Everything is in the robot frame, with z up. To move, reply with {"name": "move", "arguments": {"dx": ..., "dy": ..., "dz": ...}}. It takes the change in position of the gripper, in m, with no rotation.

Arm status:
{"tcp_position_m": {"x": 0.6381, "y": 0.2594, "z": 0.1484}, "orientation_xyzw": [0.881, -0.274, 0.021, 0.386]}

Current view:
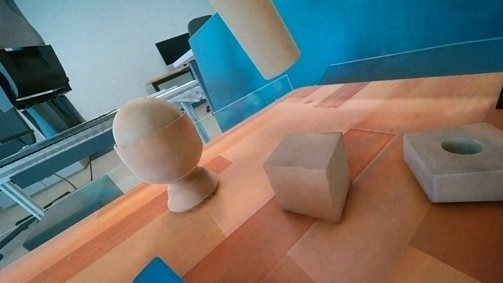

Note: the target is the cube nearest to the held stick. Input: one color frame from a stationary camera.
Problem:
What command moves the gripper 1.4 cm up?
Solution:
{"name": "move", "arguments": {"dx": 0.0000, "dy": 0.0000, "dz": 0.0140}}
